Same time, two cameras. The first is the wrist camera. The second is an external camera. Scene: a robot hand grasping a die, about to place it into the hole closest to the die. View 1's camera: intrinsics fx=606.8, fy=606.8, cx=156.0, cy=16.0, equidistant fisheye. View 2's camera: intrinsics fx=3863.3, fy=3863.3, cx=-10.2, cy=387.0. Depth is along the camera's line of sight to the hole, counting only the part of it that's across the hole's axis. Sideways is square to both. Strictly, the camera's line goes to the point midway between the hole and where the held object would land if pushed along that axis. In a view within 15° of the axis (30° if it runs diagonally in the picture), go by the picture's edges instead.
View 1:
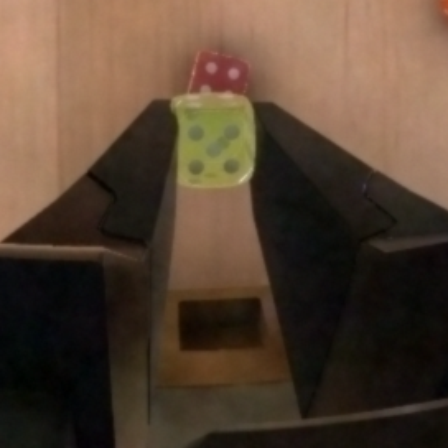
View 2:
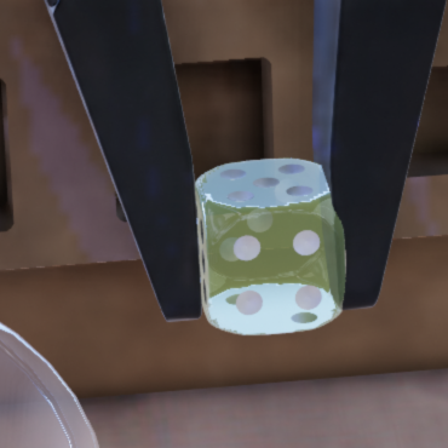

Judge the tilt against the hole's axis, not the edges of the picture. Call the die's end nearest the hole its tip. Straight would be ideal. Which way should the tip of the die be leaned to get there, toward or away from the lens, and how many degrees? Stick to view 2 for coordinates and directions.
Away from the lens, 3°
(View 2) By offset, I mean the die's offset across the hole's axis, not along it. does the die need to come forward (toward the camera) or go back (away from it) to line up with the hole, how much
back, 1.4 mm
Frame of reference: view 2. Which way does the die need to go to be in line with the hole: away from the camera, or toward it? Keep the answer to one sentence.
It needs to go away from the camera.
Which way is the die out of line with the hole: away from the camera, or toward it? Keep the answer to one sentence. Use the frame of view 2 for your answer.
It is out of line toward the camera.
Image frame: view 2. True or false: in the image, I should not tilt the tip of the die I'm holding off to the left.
False
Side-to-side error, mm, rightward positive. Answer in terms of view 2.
3.1 mm
